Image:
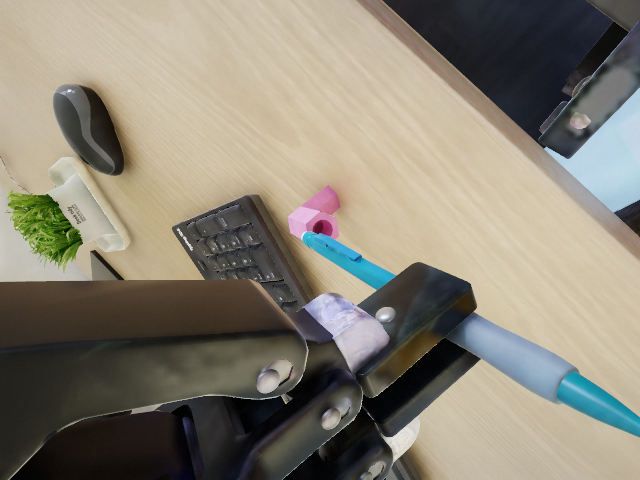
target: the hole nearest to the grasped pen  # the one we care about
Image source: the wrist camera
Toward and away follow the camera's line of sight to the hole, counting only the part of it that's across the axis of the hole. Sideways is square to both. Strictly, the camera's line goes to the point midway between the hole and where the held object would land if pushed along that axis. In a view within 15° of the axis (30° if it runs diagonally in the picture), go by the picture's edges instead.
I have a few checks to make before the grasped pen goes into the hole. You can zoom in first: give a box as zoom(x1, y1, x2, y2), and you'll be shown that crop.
zoom(260, 180, 360, 280)
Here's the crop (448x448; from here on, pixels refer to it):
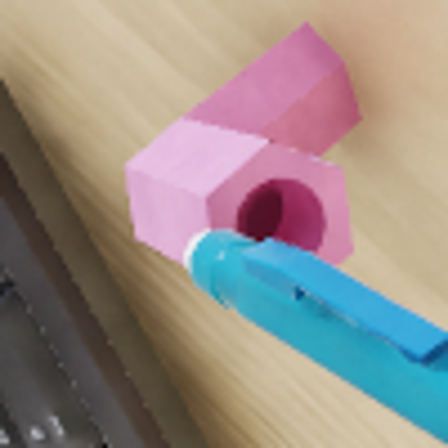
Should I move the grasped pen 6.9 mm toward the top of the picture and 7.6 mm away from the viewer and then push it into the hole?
No. Tilt the grasped pen's rear end 7° toward the viewer, pivoting on its leading end. Then make that move, and push it straight in.
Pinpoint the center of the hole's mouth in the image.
(281, 225)
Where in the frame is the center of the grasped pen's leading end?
(207, 255)
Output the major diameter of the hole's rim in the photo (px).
96 px
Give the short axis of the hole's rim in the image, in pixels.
88 px
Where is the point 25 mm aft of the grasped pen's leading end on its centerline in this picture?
(301, 309)
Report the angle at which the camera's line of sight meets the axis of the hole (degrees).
22°
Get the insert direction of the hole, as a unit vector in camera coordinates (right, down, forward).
[-0.34, -0.16, 0.93]
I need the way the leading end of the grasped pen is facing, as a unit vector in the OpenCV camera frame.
[-0.43, -0.23, 0.87]
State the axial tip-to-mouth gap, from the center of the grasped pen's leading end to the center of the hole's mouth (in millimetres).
1.2 mm
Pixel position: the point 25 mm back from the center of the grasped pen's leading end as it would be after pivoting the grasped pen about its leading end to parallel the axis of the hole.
(279, 291)
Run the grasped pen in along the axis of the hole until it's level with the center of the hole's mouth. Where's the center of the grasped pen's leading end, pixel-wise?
(204, 253)
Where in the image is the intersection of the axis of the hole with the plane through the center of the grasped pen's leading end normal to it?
(284, 226)
